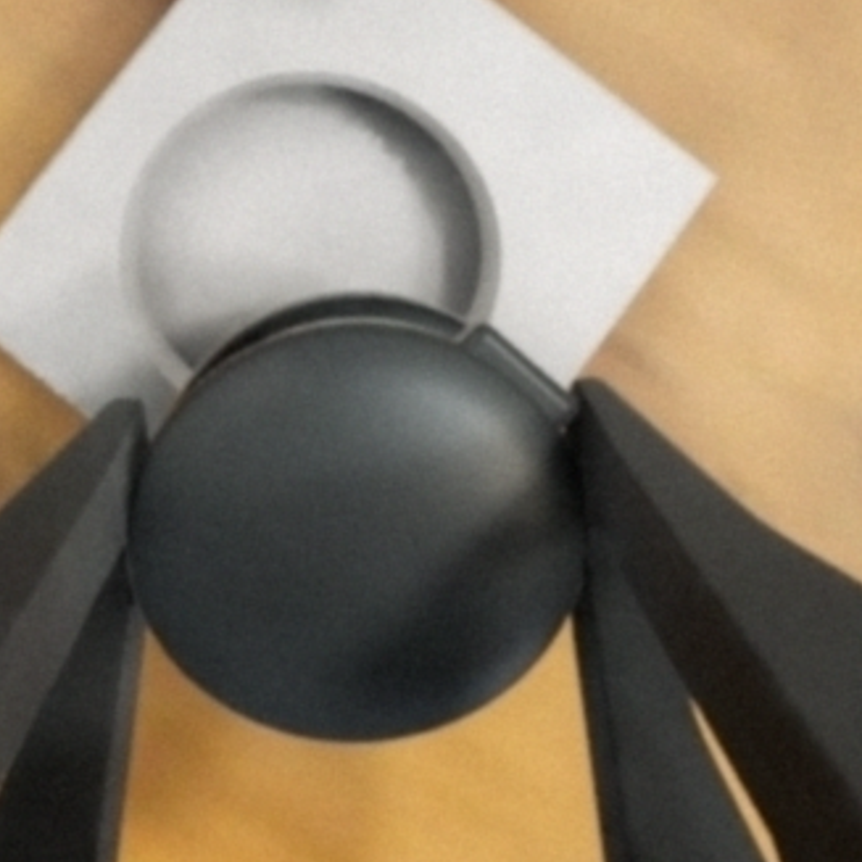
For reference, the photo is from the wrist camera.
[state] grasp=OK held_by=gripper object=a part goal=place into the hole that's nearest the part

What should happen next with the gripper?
Move the part 5.4 mm left and 25.2 mm up in the image. Then push it straight in.
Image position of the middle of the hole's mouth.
(310, 258)
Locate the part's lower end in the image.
(357, 470)
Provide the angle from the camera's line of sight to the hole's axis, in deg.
3
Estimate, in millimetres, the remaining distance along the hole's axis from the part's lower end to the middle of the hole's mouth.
Can't tell exactly when looking along the axis: probably 0 to 12 mm. A look from the side would settle it.
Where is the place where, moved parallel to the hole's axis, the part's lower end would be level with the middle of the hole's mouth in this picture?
(355, 463)
